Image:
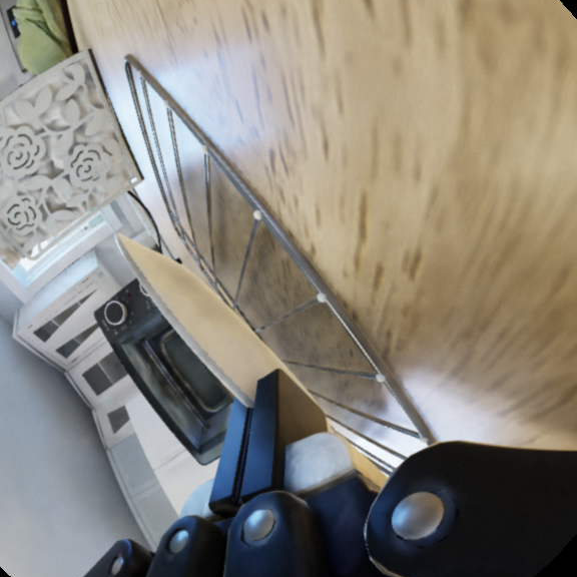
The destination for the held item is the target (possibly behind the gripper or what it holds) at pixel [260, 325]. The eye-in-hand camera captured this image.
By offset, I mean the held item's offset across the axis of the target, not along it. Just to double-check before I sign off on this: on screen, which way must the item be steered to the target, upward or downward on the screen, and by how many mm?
Upward, 4.1 mm

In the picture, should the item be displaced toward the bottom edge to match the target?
No

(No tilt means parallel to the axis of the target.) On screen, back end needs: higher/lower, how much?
Higher, 6°

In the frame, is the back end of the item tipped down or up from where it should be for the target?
down
